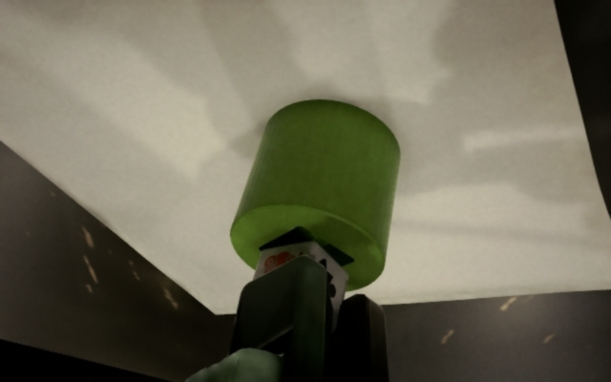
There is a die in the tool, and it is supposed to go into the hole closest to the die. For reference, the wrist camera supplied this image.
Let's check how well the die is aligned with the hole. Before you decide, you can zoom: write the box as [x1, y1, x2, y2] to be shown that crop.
[220, 180, 400, 360]
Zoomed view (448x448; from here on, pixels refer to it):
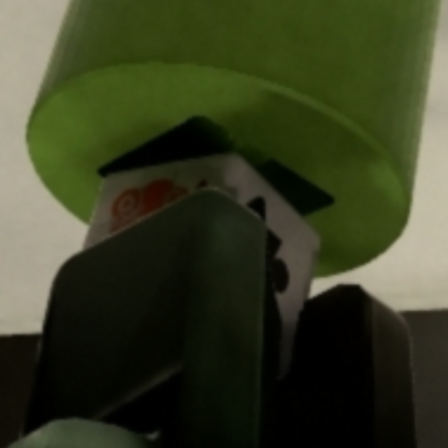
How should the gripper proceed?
Twist the die 17° counterclockwise, as seen from its tail end. Then guide it straight in.
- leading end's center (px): [214, 202]
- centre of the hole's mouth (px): [213, 185]
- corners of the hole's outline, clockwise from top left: [91, 171], [200, 113], [340, 200], [225, 249]
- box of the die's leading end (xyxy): [100, 145, 327, 252]
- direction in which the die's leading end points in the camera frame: [0.21, -0.79, 0.58]
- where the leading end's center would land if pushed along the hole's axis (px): [217, 186]
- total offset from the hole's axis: 0.4 mm
